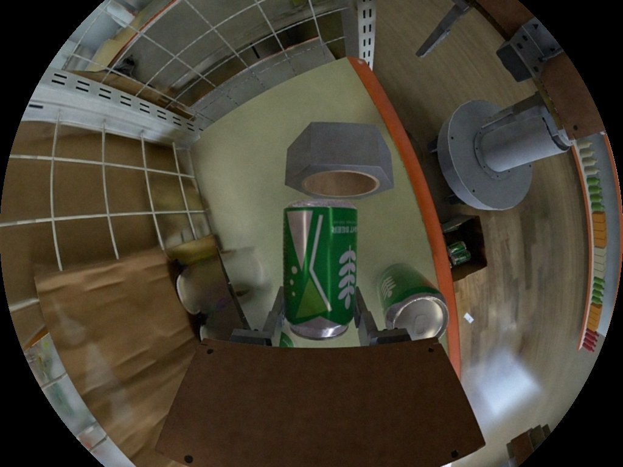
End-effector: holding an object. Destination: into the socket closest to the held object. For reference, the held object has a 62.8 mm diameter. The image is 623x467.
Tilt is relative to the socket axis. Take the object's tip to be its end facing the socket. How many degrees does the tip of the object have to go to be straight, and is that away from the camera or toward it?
10°, away from the camera

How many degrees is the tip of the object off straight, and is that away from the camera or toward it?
10°, toward the camera

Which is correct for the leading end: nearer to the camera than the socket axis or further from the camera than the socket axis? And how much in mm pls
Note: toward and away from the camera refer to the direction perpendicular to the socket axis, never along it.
Hard to tell from this view: probably between 21.0 mm nearer and 10.0 mm nearer. A closer look or another angle would help.
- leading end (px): (320, 202)
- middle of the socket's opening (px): (340, 185)
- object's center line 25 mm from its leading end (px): (320, 231)
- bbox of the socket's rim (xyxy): [304, 171, 376, 196]
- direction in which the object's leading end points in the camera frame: [0.01, -1.00, -0.05]
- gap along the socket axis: 18.6 mm
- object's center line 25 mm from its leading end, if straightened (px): (319, 231)
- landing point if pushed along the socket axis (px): (320, 181)
